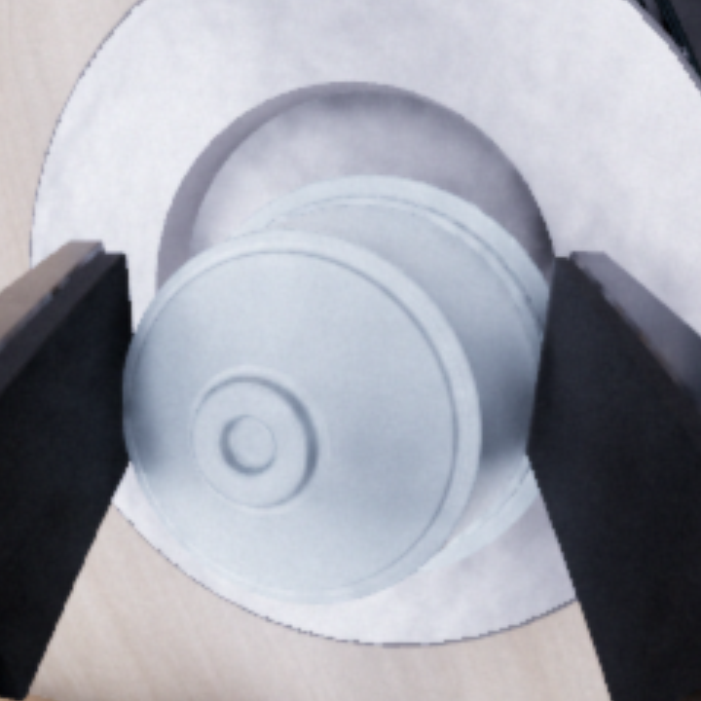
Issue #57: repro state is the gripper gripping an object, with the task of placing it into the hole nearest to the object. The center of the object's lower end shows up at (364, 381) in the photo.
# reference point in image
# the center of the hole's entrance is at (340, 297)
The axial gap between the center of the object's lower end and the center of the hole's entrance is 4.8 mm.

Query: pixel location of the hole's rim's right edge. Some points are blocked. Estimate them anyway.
(559, 306)

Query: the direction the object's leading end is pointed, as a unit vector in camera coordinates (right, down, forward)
[0.32, 0.01, 0.95]

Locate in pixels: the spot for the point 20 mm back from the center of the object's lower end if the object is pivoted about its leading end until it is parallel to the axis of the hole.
(313, 427)

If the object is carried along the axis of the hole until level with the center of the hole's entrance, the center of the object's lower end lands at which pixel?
(373, 373)

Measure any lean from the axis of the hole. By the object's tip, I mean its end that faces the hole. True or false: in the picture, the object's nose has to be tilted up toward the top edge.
True

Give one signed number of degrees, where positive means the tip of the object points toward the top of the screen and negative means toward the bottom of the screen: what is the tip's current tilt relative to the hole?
-5

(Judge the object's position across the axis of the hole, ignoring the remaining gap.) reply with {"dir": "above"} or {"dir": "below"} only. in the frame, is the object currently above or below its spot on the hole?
{"dir": "below"}

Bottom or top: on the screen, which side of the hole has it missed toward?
bottom
